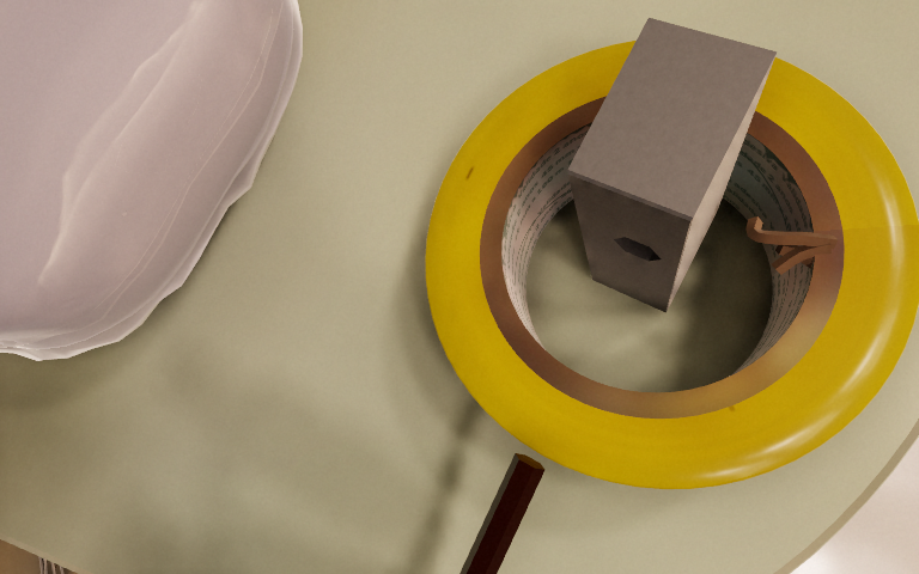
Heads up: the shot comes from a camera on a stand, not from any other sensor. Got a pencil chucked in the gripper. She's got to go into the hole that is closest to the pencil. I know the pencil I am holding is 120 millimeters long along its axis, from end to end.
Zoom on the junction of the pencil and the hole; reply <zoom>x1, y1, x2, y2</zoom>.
<zoom>280, 124, 730, 574</zoom>
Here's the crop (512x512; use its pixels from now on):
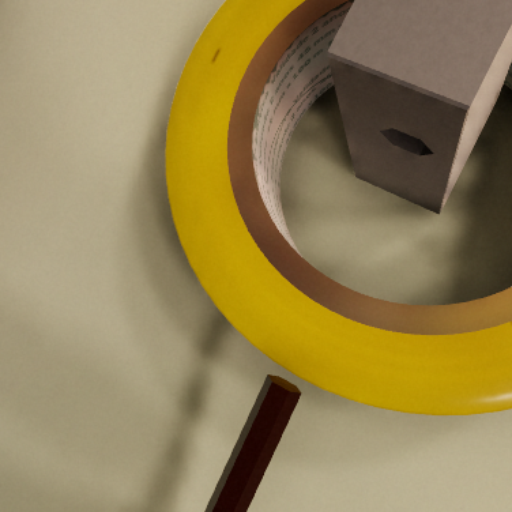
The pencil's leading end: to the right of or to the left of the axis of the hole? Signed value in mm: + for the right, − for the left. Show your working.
Leading end at [284, 383], hole at [406, 142]
Gap along the axis ≈ 54.9 mm
Pushed straight in, it lands at [407, 143]
Its miss has a component of 1.5 px to the right
Scale that way ≈ 4.99 px/mm
Offset = 1.5 / 4.99 = 0.3 mm
=> +0.3
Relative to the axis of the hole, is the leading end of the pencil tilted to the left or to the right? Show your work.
Leading end at [284, 383]
20 mm back along its center line: [242, 473]
If it were straight, that would be at [237, 475]
The difference has a component of 4.0 px to the right
At about 5.22 px/mm, that's 4.0 / 5.22 = 0.8 mm
Its tail end leans asin(0.8 / 20) = 2° that way, so its leading end points to the left
=> left
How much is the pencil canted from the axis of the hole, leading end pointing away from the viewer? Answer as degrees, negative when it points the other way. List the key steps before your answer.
Leading end at [284, 383]
20 mm back along its center line: [242, 473]
If it were straight, that would be at [237, 475]
The difference has a component of 3.4 px away from the viewer
At about 1.27 px/mm, that's 3.4 / 1.27 = 2.7 mm
Its tail end leans asin(2.7 / 20) = 8° that way, so its leading end points toward the viewer
=> -8
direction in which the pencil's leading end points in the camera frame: [0.41, -0.91, -0.03]
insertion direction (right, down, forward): [0.47, -0.88, 0.09]
